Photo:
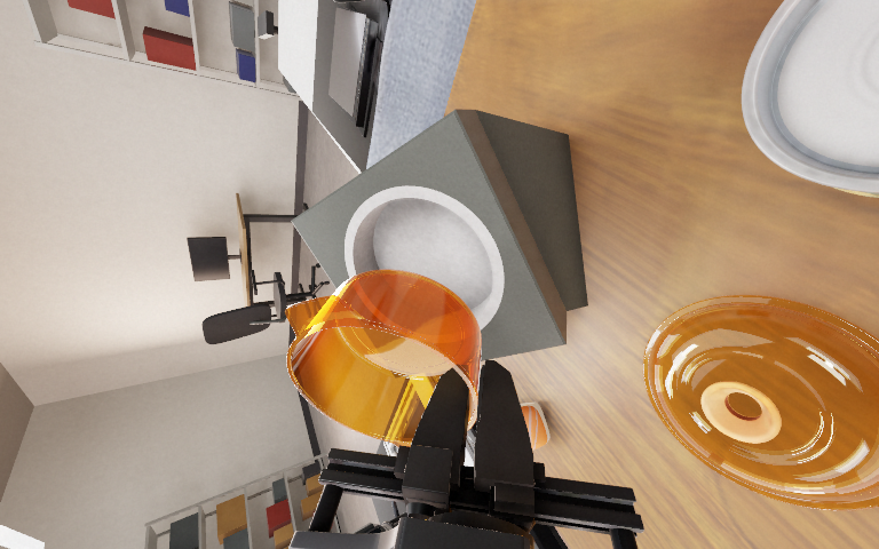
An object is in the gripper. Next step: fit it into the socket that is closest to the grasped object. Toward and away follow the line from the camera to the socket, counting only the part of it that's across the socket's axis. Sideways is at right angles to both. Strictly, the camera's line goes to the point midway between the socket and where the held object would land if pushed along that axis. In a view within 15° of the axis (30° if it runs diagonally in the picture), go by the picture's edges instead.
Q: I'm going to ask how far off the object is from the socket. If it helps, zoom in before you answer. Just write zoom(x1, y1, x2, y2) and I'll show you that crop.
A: zoom(280, 140, 640, 500)
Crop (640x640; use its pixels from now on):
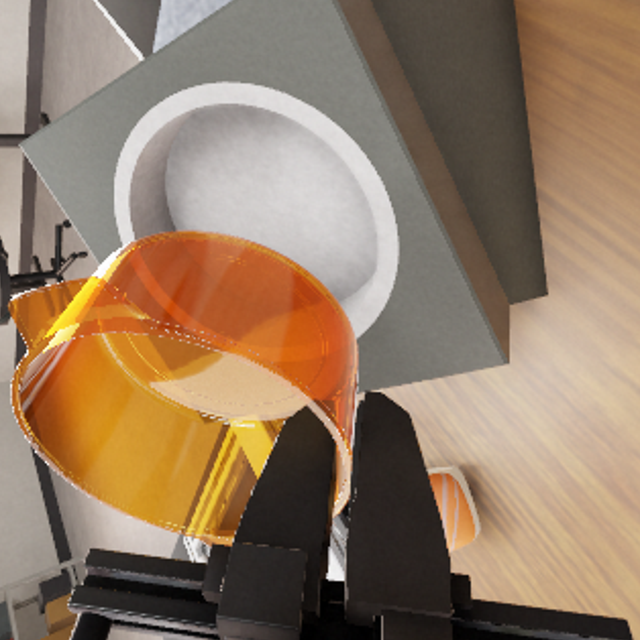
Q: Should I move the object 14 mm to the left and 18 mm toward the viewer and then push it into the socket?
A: Not yet. Tilt the object's tail end 12.5° to the left and 2.2° toward the viewer, pivoting on its leading end. Then make that move, and push it straight in.
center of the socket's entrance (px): (244, 237)
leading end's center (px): (221, 336)
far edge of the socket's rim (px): (185, 312)
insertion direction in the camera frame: [0.34, -0.43, 0.83]
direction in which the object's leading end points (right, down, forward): [0.19, -0.58, 0.79]
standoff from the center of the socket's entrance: 22 mm
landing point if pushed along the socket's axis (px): (250, 298)
